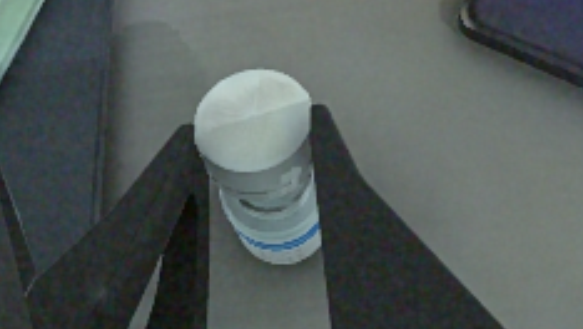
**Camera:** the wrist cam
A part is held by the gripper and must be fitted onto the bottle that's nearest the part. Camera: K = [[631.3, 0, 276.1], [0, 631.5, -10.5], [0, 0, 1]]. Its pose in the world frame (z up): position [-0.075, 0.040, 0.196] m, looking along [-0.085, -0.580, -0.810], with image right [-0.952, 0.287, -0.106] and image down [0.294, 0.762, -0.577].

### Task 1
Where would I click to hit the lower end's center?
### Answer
(261, 145)
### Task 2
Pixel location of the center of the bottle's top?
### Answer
(269, 170)
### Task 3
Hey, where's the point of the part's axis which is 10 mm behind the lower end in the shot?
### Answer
(253, 121)
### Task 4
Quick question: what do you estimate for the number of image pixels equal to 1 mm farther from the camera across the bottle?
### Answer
3.8
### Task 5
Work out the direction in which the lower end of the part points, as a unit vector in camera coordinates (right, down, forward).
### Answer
[0.15, 0.70, 0.70]
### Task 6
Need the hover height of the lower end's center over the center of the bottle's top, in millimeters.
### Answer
16.5 mm
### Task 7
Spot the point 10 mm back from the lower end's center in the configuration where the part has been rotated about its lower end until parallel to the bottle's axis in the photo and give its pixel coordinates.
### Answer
(255, 128)
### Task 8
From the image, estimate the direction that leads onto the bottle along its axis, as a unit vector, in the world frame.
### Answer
[0.00, 0.00, -1.00]
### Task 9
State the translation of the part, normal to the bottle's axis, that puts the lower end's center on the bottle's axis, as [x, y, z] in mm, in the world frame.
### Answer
[0.1, 0.2, 0.0]
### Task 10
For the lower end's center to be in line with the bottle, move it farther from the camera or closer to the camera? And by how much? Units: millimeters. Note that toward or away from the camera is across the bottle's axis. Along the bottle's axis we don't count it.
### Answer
closer, 0.2 mm
